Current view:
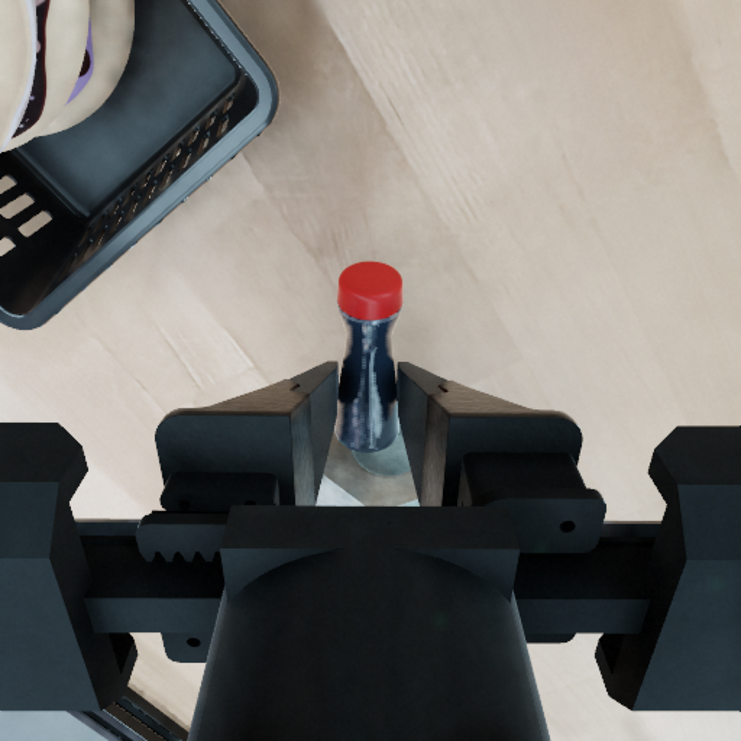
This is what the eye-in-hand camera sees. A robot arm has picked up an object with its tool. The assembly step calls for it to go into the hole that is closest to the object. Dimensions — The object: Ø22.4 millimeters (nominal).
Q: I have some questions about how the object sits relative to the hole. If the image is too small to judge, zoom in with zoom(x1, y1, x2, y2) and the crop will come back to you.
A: zoom(240, 200, 570, 530)
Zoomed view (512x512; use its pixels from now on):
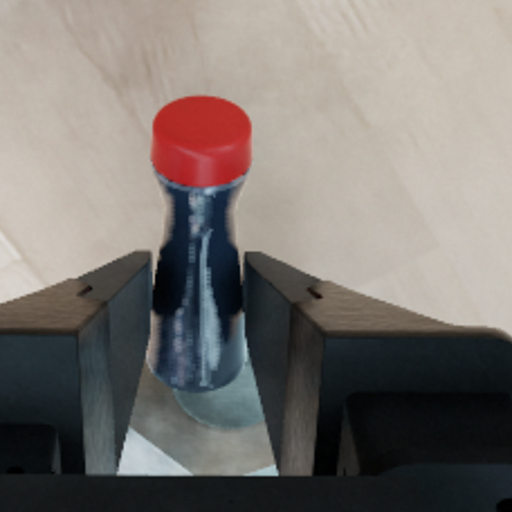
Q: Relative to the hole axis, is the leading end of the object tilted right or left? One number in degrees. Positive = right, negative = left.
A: -1
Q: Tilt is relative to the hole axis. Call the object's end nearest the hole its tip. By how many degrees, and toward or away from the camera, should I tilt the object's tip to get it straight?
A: 4 degrees, away from the camera.
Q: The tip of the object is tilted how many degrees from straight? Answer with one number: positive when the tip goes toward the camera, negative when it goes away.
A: +4°
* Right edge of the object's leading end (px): (246, 356)
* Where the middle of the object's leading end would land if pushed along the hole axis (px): (196, 370)
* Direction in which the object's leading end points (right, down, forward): [-0.02, 0.72, 0.69]
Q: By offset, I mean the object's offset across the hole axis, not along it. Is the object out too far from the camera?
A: Yes
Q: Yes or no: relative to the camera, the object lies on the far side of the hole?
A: Yes
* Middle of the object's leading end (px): (196, 355)
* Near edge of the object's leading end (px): (194, 394)
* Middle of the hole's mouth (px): (228, 380)
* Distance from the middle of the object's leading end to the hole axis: 7.8 mm
